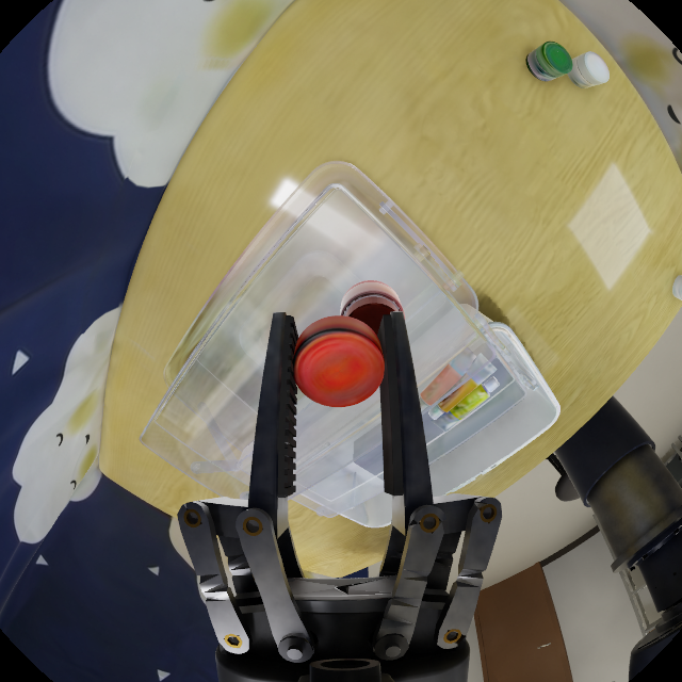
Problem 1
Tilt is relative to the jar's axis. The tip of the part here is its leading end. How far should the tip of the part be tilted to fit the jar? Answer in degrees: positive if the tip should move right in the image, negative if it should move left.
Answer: +3°
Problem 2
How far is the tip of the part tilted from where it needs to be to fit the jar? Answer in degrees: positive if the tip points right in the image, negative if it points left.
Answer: -3°
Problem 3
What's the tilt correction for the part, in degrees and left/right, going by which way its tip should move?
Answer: 3° right
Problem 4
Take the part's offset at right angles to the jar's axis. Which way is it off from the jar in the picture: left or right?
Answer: Left
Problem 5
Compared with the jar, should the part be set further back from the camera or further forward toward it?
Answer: Further back
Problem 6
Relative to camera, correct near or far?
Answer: Far
